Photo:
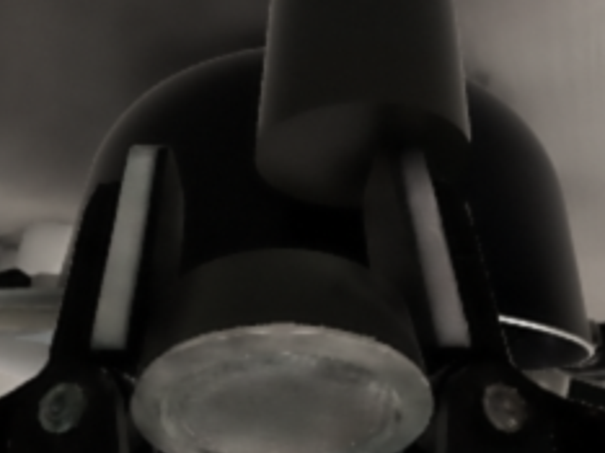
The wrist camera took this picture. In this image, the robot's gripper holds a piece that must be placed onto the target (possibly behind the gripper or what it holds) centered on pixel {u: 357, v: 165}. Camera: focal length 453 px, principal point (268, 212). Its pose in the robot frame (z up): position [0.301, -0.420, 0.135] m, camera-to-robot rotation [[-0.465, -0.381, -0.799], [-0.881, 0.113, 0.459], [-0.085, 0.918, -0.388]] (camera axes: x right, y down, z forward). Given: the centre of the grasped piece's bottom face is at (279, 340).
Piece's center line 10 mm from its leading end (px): (279, 401)
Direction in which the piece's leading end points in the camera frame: [0.01, -0.64, 0.77]
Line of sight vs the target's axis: 61°
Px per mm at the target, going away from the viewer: 2.6
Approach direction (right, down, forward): [0.08, -0.92, 0.39]
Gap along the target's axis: 35 mm
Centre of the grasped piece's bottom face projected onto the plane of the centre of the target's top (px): (293, 151)

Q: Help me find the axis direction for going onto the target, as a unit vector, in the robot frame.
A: [0.00, 0.00, -1.00]

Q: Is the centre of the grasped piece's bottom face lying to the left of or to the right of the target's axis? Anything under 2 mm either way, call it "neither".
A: Left

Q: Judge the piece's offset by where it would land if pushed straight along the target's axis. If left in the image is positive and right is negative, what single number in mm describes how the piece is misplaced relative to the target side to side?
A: +12 mm

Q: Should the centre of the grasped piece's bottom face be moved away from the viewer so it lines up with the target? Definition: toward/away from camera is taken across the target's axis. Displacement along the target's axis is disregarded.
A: Yes

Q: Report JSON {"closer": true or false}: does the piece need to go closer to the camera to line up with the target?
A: {"closer": false}

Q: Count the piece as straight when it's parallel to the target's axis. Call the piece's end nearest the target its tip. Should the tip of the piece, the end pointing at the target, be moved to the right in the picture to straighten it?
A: Yes

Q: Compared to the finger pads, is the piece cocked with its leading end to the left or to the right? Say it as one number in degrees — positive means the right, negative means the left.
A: +1

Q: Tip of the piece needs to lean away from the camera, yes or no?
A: No

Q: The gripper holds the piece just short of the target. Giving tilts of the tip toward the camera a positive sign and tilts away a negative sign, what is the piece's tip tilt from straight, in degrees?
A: -27°
